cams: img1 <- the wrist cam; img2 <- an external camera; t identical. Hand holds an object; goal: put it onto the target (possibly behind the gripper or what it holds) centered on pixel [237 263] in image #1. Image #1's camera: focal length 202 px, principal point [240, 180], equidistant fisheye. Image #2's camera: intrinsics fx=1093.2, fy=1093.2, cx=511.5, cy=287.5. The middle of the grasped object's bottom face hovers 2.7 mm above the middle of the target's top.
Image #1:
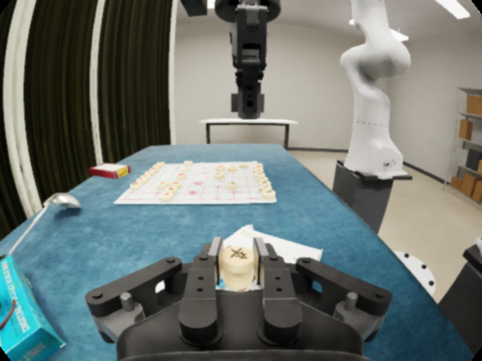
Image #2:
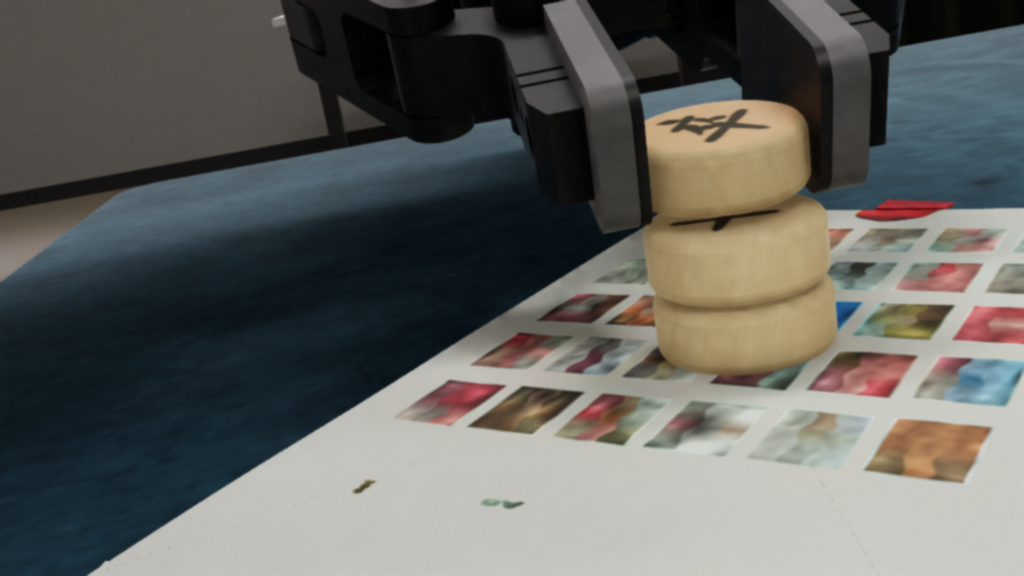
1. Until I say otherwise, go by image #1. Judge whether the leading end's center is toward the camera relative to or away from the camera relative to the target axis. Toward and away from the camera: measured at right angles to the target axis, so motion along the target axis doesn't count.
toward

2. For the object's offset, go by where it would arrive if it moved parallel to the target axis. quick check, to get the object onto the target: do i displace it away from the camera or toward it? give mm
away from the camera, 3.8 mm

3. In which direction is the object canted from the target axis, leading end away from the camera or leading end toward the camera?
toward

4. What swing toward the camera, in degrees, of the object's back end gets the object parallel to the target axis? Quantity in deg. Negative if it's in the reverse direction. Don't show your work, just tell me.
5.6

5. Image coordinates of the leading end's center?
[238, 264]

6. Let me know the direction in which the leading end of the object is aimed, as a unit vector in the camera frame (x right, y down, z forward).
[-0.01, 0.97, 0.25]

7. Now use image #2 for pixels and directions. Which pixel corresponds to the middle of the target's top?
[731, 212]

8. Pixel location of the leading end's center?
[720, 189]

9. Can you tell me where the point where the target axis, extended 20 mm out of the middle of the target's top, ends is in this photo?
[715, 69]

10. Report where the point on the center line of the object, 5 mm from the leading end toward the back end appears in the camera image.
[716, 155]

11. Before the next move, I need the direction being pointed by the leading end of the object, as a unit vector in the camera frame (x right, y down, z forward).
[0.17, 0.91, 0.38]

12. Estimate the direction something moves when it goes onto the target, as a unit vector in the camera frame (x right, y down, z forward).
[0.17, 0.94, 0.29]

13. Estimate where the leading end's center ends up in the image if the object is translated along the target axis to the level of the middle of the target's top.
[722, 207]

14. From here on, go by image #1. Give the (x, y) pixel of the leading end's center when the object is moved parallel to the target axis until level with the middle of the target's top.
[238, 266]

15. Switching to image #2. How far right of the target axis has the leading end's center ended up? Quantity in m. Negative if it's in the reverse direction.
-0.0012

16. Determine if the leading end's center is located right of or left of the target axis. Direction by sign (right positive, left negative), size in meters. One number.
-0.0012

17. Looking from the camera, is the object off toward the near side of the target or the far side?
Far side
